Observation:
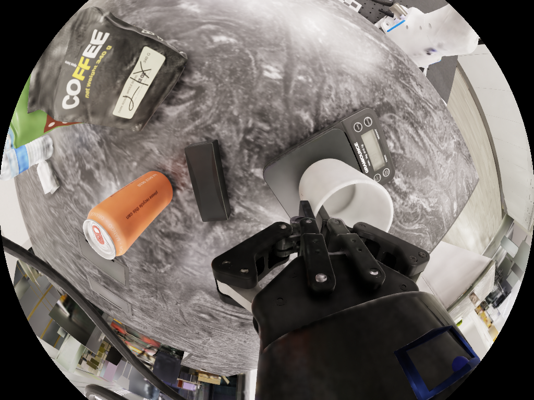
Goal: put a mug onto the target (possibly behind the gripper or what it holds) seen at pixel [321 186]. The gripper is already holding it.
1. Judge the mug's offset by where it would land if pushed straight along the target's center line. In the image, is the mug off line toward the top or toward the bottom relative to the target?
Toward the top
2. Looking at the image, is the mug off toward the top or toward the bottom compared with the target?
It's off toward the top of the image.
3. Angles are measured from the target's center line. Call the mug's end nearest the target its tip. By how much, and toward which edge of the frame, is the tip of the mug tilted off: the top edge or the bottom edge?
2° toward the bottom edge
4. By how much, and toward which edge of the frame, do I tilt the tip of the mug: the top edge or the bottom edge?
2° toward the top edge
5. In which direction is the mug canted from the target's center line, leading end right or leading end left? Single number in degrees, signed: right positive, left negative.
+3
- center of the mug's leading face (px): (328,188)
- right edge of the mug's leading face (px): (355,188)
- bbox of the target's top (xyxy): [258, 124, 371, 237]
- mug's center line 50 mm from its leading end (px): (339,203)
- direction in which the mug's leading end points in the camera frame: [0.05, -0.39, 0.92]
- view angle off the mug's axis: 25°
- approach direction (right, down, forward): [0.00, -0.43, 0.90]
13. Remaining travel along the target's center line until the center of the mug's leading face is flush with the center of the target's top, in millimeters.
Hard to tell at this size: about 9 to 36 mm. A closer look would settle it.
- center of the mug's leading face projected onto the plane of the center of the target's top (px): (324,183)
